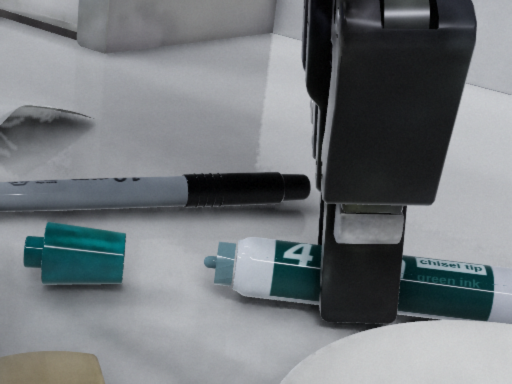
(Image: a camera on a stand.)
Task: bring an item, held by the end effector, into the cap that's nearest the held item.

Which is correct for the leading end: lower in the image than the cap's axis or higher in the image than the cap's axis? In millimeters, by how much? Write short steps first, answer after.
Leading end at [203, 261], cap at [124, 258]
Gap along the axis ≈ 23.0 mm
Pushed straight in, it lands at [124, 255]
Its miss has a component of 2.8 px toward the top of the picture
Scale that way ≈ 3.47 px/mm
Offset = 2.8 / 3.47 = 0.8 mm
So: higher, 0.8 mm
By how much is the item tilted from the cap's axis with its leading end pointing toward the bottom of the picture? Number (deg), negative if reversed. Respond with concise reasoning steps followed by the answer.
Leading end at [203, 261]
50 mm back along its center line: [373, 281]
If it were straight, that would be at [371, 273]
The difference has a component of 8.2 px toward the bottom of the picture
At about 3.41 px/mm, that's 8.2 / 3.41 = 2.4 mm
Its tail end leans asin(2.4 / 50) = 3° that way, so its leading end points toward the top of the picture
So: -3
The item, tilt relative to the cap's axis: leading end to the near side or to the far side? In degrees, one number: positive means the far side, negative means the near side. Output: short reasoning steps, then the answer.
If it were straight, the item would be seen about 94° from end-on
It's seen about 89° from end-on
Its tail end leans 94 - 89 = 5° to the near side, so its leading end points to the far side
So: 5
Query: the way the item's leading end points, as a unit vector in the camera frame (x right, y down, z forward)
[-0.99, -0.12, -0.02]
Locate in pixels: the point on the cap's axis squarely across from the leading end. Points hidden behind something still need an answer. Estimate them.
[203, 263]
